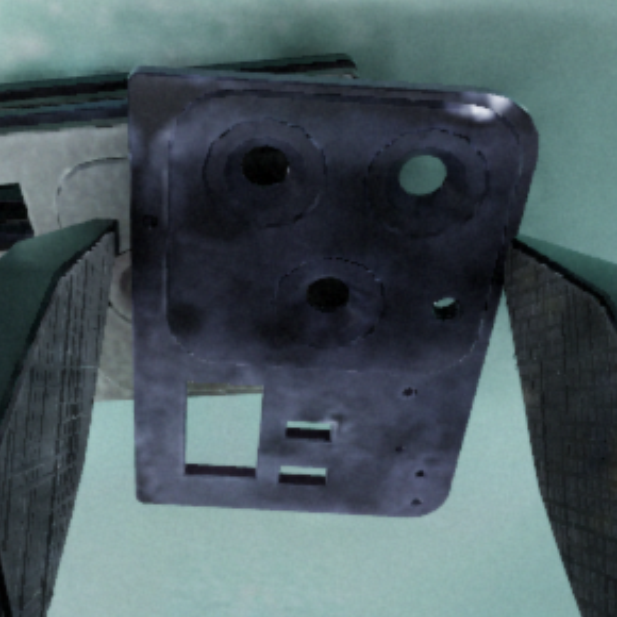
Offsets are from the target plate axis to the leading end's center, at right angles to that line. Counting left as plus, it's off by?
-14.7 mm
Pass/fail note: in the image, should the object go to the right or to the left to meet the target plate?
To the left
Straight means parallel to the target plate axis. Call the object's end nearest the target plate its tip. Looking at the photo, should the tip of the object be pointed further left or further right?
It should be pointed further right.
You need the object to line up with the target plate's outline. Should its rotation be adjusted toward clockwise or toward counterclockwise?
It should be adjusted toward counterclockwise.
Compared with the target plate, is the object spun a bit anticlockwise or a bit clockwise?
clockwise
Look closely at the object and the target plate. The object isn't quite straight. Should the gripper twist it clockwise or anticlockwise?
anticlockwise
